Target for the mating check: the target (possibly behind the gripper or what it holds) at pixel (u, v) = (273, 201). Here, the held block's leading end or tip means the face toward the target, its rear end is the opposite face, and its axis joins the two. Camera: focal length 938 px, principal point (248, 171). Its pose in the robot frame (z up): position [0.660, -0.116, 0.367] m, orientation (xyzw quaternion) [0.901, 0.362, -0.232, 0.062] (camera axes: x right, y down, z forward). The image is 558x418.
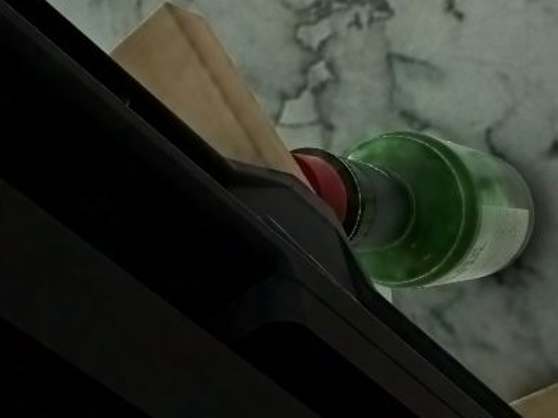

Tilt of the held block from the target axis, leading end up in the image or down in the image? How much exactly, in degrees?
0°
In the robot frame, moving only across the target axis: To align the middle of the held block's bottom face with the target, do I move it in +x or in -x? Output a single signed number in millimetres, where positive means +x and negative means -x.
-6.3
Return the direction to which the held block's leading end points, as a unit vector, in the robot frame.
[-0.01, 0.00, -1.00]
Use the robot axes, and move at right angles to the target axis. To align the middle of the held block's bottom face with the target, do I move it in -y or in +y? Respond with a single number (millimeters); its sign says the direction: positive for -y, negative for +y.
+4.6
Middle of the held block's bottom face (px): (250, 202)
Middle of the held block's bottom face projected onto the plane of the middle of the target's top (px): (305, 206)
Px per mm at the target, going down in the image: 4.5
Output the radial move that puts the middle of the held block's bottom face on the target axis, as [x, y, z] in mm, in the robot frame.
[-6.3, -4.6, 0.0]
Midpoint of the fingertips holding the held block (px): (246, 240)
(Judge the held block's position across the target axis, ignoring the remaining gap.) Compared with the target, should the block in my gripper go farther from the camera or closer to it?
It should go farther from the camera.
